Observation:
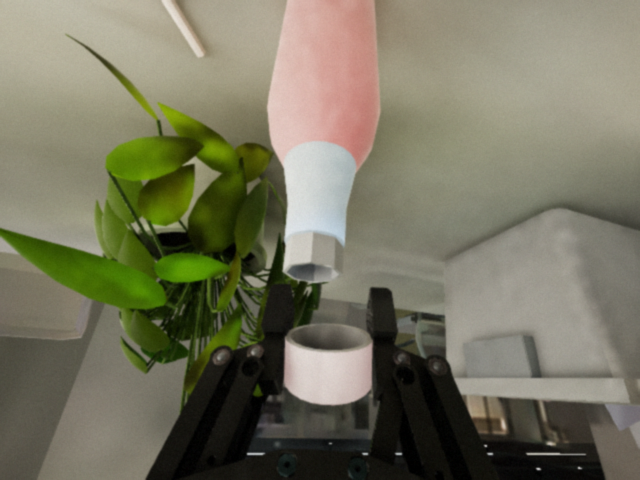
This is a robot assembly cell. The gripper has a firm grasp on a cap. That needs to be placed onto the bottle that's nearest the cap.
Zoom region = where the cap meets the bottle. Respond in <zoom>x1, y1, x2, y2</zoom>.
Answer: <zoom>210, 170, 450, 410</zoom>
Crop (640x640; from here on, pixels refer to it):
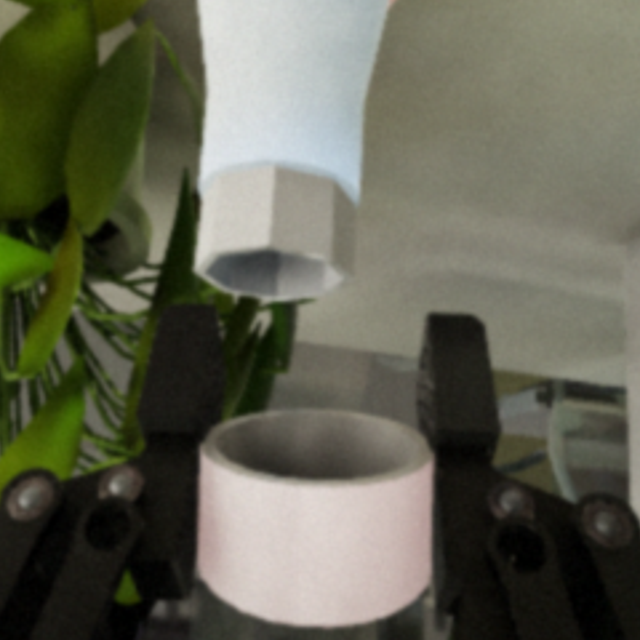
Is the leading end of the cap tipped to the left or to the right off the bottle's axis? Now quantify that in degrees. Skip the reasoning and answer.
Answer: 2° left
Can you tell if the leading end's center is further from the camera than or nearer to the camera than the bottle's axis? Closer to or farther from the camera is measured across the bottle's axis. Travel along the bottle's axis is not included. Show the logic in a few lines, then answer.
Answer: Leading end at [316, 442], bottle at [273, 275]
Gap along the axis ≈ 25.6 mm
Pushed straight on, it lands at [324, 257]
Its miss has a component of 21.5 px nearer to the camera
Scale that way ≈ 2.35 px/mm
Offset = 21.5 / 2.35 = 9.1 mm
Answer: Nearer
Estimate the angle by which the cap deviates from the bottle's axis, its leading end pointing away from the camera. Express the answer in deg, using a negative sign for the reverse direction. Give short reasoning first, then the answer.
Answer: If it were straight, the cap would be seen about 82° from end-on
It's seen about 108° from end-on
Its tail end leans 108 - 82 = 26° further from the camera, so its leading end points nearer to the camera
Answer: -26
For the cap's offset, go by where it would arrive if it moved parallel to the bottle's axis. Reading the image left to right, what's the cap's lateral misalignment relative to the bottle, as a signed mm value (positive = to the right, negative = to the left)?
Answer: +7.3 mm
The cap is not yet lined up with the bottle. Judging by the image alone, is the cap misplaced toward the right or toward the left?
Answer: Toward the right
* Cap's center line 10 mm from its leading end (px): [315, 519]
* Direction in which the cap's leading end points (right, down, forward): [0.02, -1.00, 0.00]
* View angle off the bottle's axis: 70°
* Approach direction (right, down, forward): [0.05, -0.90, 0.44]
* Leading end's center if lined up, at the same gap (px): [261, 449]
